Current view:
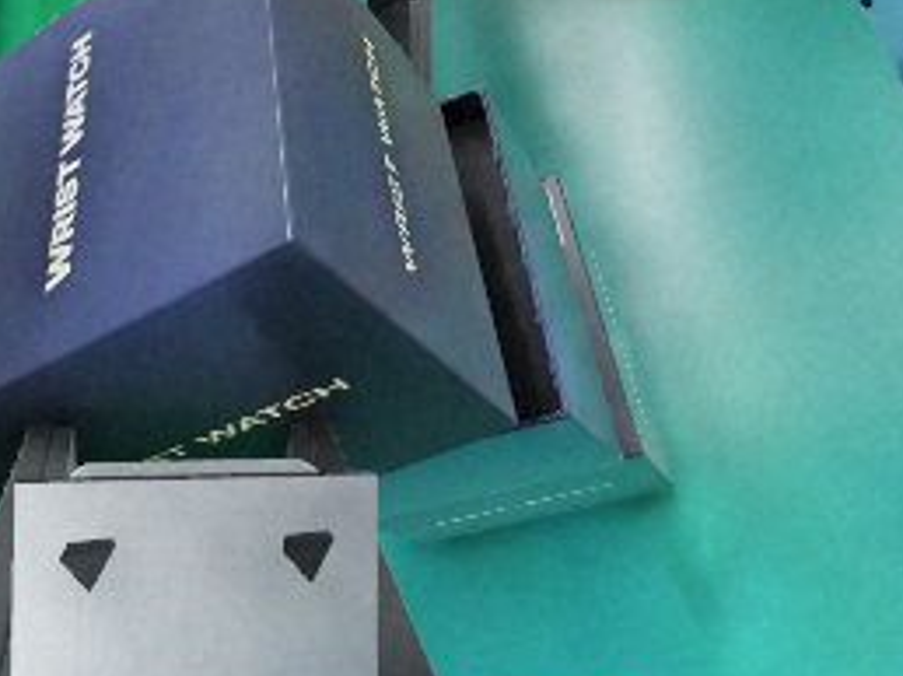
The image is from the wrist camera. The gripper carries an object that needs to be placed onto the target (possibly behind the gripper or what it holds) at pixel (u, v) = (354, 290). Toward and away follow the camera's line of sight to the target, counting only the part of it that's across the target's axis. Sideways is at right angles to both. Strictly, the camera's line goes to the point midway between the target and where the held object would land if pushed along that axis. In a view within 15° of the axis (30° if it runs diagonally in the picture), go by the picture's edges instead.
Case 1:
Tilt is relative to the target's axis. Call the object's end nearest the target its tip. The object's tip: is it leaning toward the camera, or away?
toward
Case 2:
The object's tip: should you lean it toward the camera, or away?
away
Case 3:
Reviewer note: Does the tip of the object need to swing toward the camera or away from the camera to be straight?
The tip needs to swing 14° away from the camera.
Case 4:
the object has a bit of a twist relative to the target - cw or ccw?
ccw
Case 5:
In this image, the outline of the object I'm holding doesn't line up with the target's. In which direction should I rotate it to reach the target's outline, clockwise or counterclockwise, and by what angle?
Clockwise, 4°.
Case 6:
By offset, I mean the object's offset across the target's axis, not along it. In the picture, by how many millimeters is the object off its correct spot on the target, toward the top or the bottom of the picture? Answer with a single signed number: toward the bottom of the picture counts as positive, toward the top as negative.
+12.7 mm
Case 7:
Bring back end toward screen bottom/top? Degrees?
Toward screen bottom, 3°
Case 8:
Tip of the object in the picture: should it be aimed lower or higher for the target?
higher
